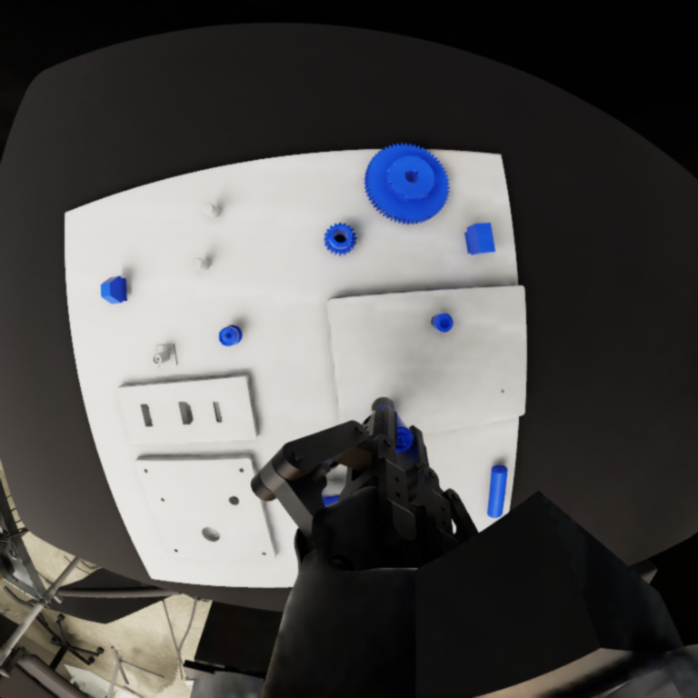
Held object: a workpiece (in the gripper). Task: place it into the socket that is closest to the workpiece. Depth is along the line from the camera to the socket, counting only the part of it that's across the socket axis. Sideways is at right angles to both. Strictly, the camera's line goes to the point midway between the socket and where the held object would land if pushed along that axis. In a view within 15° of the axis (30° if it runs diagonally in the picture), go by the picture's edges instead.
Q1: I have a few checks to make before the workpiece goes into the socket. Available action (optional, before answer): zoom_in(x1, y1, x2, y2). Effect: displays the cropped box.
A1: zoom_in(320, 350, 420, 450)
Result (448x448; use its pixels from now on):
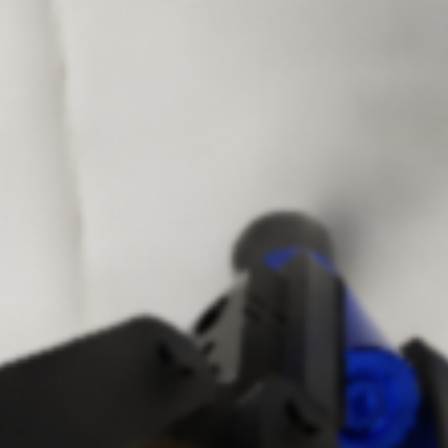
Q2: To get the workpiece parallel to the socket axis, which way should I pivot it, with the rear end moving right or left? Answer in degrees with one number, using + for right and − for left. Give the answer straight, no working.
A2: -3
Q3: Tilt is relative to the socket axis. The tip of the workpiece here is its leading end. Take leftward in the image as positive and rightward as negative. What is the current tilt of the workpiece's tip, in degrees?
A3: 3°
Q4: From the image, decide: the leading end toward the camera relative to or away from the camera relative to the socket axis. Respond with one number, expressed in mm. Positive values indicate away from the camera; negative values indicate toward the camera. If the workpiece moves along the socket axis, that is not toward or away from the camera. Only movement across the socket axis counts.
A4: +5.0
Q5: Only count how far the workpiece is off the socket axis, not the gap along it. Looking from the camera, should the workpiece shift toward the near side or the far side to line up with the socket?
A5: Near side
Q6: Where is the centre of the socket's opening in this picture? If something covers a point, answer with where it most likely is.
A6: [283, 261]
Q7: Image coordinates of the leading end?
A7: [290, 295]
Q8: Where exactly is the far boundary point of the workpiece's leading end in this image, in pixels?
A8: [310, 337]
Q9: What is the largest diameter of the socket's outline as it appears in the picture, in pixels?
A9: 105 px
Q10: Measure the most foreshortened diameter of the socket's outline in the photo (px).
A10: 96 px
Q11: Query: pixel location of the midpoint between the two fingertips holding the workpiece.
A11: [331, 375]
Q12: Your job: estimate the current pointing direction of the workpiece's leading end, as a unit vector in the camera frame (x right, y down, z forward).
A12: [-0.09, -0.11, 0.99]
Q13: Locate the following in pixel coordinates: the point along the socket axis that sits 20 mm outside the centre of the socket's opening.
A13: [304, 303]
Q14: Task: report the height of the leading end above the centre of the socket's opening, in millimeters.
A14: 2.1 mm
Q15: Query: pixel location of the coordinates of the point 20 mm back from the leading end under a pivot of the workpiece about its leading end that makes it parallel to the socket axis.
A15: [311, 340]
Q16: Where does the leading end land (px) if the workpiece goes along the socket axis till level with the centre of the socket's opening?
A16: [287, 291]
